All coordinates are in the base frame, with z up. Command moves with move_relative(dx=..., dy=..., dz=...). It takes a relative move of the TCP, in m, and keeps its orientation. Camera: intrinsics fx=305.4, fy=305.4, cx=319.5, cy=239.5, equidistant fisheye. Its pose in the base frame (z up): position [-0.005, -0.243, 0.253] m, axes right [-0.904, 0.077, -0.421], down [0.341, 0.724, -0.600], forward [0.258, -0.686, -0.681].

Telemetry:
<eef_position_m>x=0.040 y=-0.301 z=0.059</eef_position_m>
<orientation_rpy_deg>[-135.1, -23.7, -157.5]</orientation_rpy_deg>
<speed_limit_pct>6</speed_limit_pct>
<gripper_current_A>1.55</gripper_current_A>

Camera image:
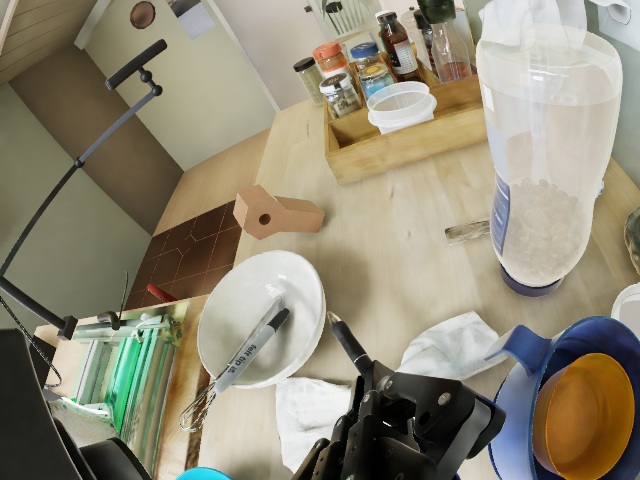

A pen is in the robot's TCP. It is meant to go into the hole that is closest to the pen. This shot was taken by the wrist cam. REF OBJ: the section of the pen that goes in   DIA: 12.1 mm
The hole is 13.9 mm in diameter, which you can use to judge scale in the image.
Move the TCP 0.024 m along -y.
move_relative(dx=0.000, dy=-0.024, dz=0.000)
